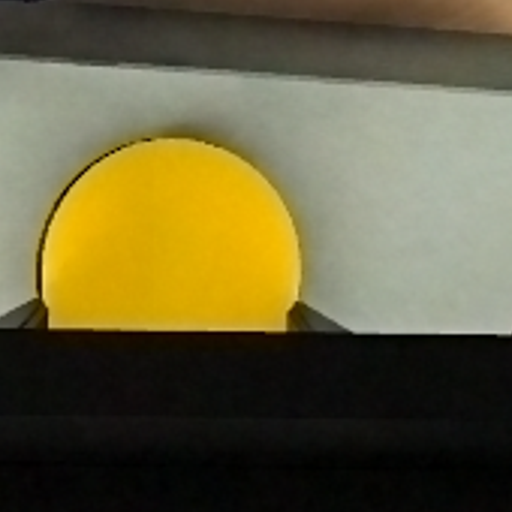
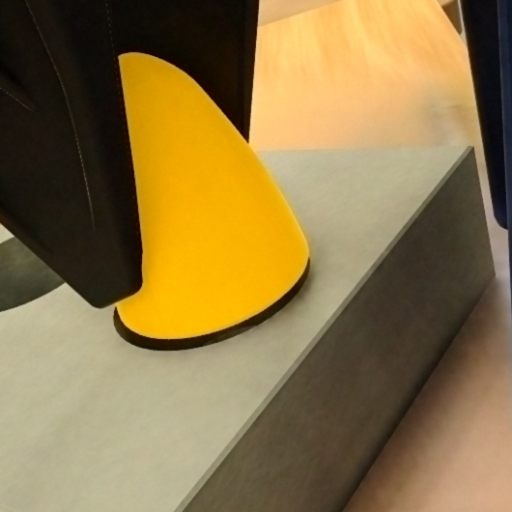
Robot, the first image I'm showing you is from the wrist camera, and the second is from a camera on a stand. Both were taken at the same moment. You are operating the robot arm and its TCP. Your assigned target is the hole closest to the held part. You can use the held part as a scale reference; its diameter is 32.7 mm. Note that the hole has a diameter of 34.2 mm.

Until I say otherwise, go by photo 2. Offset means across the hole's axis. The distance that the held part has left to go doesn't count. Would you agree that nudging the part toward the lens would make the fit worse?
Yes
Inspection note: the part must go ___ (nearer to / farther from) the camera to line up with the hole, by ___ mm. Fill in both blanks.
Farther from, 1 mm
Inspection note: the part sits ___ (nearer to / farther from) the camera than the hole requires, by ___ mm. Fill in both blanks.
Nearer to, 1 mm
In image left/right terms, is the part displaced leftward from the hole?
No
